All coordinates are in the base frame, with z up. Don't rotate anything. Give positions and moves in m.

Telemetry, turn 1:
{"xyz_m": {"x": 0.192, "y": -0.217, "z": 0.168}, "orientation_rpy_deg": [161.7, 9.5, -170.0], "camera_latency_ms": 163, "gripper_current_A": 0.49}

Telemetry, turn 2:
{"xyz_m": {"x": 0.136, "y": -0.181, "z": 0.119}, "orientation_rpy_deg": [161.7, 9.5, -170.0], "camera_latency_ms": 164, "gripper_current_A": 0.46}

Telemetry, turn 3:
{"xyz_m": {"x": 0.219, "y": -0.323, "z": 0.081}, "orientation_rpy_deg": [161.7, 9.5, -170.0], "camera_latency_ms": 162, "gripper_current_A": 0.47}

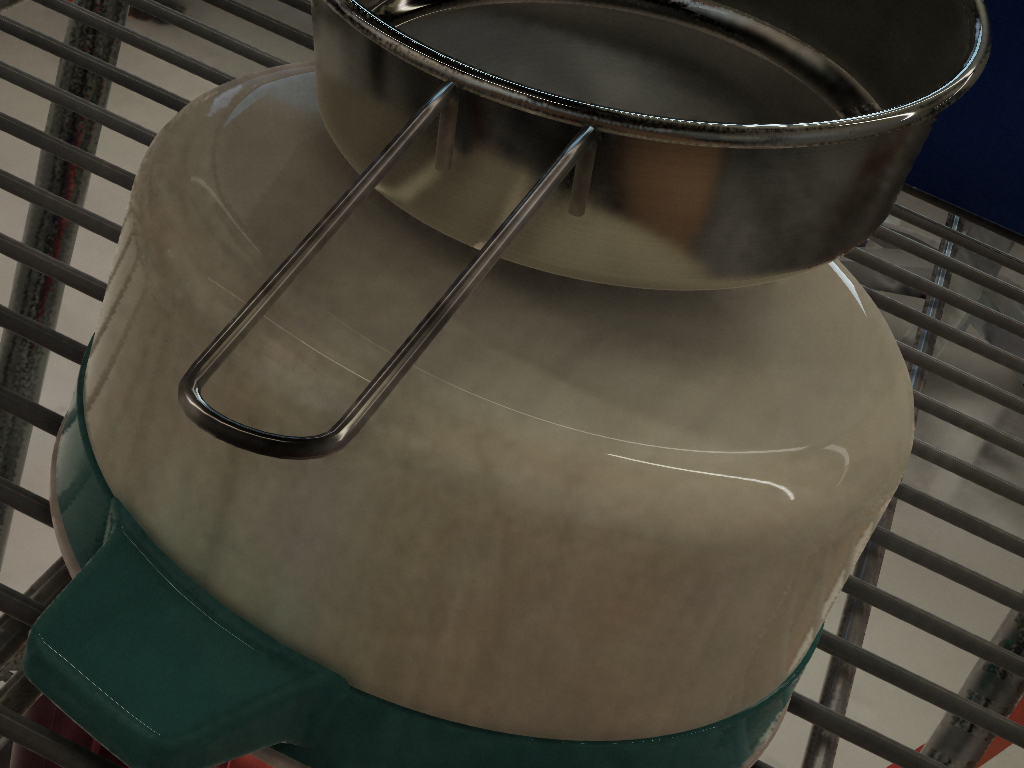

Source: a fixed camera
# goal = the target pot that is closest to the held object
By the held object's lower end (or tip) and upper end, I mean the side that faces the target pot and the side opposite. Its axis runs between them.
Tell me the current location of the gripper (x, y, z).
{"x": 0.219, "y": -0.323, "z": 0.081}
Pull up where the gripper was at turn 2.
{"x": 0.136, "y": -0.181, "z": 0.119}
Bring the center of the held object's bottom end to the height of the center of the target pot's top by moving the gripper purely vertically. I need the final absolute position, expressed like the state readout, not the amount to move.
{"x": 0.219, "y": -0.323, "z": 0.068}
